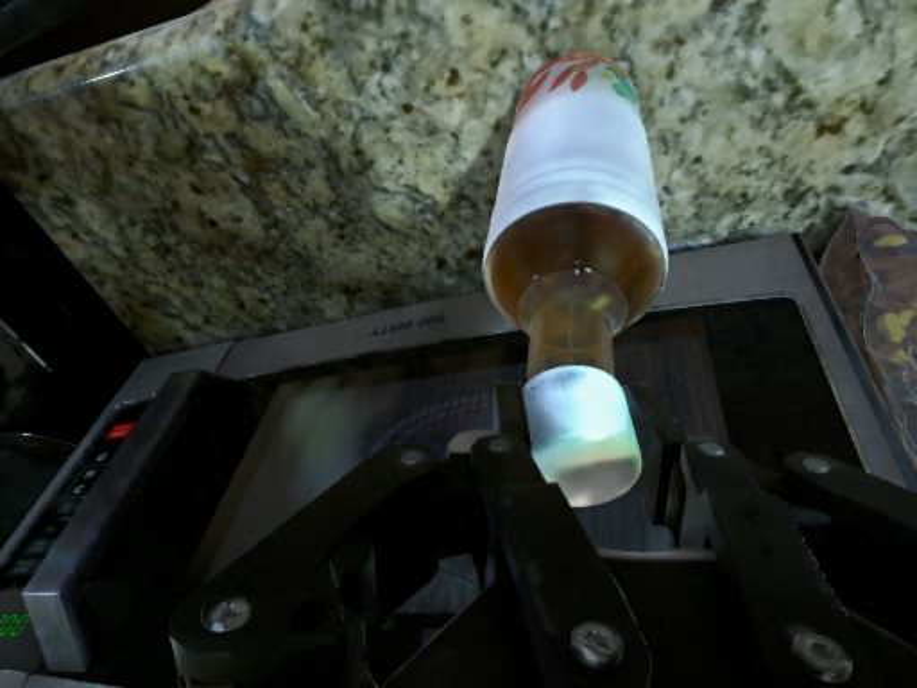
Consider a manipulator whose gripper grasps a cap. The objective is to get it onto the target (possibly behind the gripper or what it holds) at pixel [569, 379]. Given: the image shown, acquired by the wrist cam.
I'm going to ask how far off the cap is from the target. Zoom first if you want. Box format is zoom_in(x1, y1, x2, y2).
zoom_in(430, 320, 670, 560)
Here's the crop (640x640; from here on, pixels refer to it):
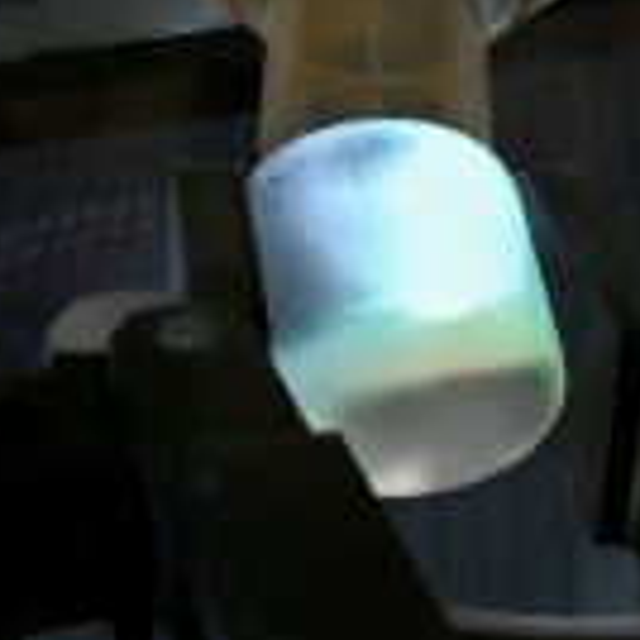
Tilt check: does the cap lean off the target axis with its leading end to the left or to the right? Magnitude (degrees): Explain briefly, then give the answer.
Leading end at (373, 223)
20 mm back along its center line: (396, 377)
If it were straight, that would be at (371, 380)
The difference has a component of 25.5 px to the right
At about 10.63 px/mm, that's 25.5 / 10.63 = 2.4 mm
Its rear end leans asin(2.4 / 20) = 7° that way, so its leading end points to the left
=> left, 7°
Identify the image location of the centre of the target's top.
(373, 156)
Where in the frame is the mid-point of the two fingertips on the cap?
(367, 247)
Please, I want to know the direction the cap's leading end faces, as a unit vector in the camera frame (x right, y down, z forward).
[0.03, -0.66, 0.75]
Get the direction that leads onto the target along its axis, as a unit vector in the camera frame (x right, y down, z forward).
[0.14, -0.68, 0.72]
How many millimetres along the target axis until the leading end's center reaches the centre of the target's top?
9.6 mm
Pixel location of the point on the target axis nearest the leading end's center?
(372, 222)
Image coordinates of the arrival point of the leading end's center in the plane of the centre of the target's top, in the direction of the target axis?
(374, 156)
